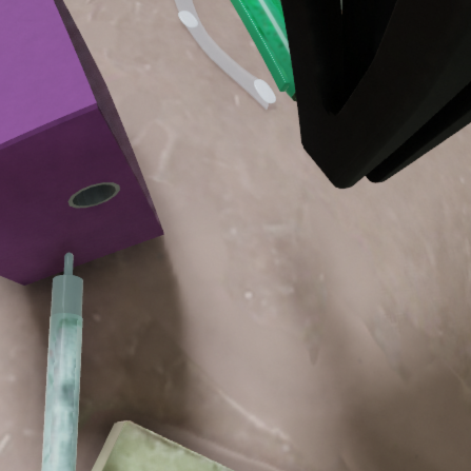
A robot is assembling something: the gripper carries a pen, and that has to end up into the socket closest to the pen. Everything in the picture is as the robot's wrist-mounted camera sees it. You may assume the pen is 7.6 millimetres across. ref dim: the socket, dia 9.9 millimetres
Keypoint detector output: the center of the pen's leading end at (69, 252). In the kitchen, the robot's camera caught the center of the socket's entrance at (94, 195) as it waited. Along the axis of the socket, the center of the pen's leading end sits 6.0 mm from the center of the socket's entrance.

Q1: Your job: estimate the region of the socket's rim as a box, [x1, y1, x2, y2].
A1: [72, 184, 115, 205]

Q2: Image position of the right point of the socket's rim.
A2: (116, 188)

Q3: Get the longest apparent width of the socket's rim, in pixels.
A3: 45 px

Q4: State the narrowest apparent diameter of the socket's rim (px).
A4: 17 px

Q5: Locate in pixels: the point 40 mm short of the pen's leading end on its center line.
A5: (61, 419)

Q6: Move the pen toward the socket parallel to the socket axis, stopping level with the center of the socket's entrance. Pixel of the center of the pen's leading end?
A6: (62, 230)

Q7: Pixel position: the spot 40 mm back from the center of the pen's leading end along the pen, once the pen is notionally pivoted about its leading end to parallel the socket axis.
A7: (117, 413)

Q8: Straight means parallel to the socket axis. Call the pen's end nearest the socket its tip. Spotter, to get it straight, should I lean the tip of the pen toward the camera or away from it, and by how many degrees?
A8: Toward the camera, 9°

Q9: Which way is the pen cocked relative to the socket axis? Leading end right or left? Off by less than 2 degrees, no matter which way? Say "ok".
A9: right

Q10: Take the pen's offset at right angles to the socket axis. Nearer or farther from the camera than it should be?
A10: farther
